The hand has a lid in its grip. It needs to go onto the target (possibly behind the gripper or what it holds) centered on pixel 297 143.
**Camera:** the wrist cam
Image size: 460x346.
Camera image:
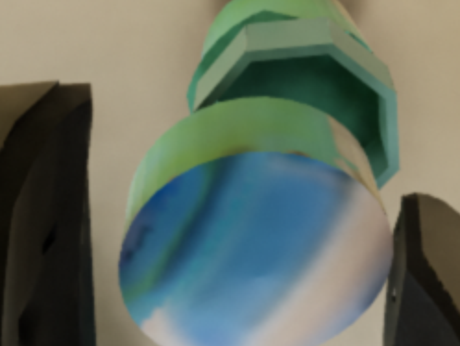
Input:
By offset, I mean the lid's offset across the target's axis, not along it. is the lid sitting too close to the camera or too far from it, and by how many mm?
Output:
too far from the camera, 6 mm

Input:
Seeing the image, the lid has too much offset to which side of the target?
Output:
The left

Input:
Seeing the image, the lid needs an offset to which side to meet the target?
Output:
The right

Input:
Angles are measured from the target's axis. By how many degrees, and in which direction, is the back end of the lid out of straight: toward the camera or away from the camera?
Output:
4°, away from the camera
